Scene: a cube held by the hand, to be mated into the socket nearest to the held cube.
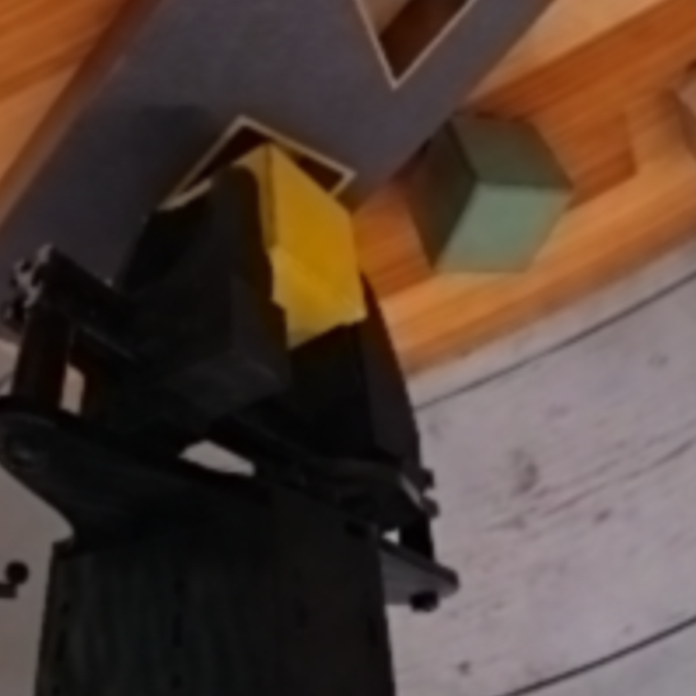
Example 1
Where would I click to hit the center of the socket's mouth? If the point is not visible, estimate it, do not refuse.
(256, 193)
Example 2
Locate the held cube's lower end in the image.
(258, 208)
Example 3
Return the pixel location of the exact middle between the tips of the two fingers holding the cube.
(260, 242)
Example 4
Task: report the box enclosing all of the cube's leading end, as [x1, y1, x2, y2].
[164, 136, 350, 269]
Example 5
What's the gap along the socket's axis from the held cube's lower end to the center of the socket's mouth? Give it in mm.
8 mm
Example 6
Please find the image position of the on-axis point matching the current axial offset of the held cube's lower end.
(261, 218)
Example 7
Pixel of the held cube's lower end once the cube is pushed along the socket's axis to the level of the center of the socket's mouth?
(253, 183)
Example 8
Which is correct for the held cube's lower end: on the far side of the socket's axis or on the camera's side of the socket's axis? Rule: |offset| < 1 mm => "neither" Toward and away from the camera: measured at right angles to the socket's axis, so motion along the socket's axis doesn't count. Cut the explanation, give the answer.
camera's side
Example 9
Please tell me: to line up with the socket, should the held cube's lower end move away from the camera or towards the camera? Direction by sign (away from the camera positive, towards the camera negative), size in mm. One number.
+3
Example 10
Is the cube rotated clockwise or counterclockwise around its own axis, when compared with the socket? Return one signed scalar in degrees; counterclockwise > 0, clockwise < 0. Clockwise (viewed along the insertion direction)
-13.6
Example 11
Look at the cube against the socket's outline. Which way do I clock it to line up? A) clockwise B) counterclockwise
B
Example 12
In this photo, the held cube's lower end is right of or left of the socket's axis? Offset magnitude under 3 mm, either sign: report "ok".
ok
